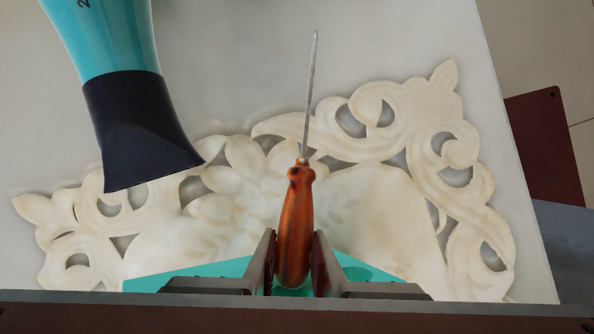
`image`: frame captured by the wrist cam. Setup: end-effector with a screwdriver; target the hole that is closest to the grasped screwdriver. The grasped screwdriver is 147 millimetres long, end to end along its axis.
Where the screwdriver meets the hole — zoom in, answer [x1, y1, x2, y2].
[200, 144, 390, 334]
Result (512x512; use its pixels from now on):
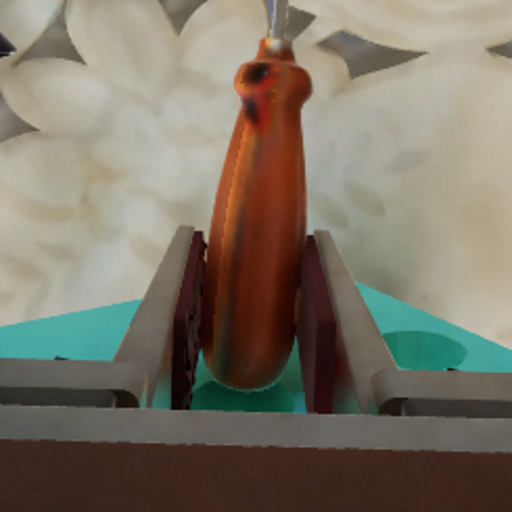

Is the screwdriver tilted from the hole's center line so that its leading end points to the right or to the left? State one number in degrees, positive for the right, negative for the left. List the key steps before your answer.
Leading end at [242, 386]
50 mm back along its center line: [268, 136]
If it were straight, that would be at [240, 137]
The difference has a component of 28.3 px to the right
At about 4.97 px/mm, that's 28.3 / 4.97 = 5.7 mm
Its tail end leans asin(5.7 / 50) = 7° that way, so its leading end points to the left
Answer: -7

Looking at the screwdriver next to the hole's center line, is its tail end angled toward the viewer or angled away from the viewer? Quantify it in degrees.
Away, 7 degrees

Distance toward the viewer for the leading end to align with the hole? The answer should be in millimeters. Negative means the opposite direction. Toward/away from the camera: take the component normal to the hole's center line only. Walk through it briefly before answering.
Leading end at [242, 386], hole at [240, 401]
Gap along the axis ≈ 1.8 mm
Pushed straight in, it lands at [242, 395]
Its miss has a component of 6.8 px away from the viewer
Scale that way ≈ 2.44 px/mm
Offset = 6.8 / 2.44 = 2.8 mm
Answer: 2.8

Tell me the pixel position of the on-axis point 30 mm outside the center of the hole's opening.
[239, 250]

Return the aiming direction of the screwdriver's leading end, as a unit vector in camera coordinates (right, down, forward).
[-0.10, 0.99, -0.10]
